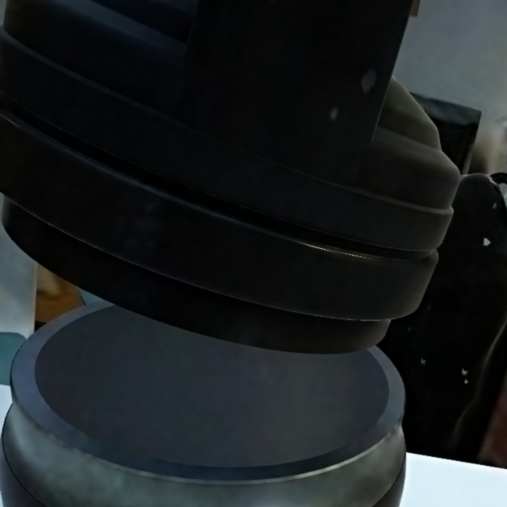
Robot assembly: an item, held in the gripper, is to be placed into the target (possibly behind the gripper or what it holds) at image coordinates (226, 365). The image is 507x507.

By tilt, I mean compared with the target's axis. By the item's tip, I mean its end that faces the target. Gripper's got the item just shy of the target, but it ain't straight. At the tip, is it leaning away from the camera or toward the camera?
Toward

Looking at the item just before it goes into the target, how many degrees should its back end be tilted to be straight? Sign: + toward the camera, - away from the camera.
+4°

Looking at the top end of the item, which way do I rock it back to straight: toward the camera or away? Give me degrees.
Toward the camera, 4°

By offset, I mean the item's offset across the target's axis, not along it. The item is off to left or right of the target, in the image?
Left

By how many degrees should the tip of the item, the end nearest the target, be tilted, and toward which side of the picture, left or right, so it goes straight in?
11° to the right
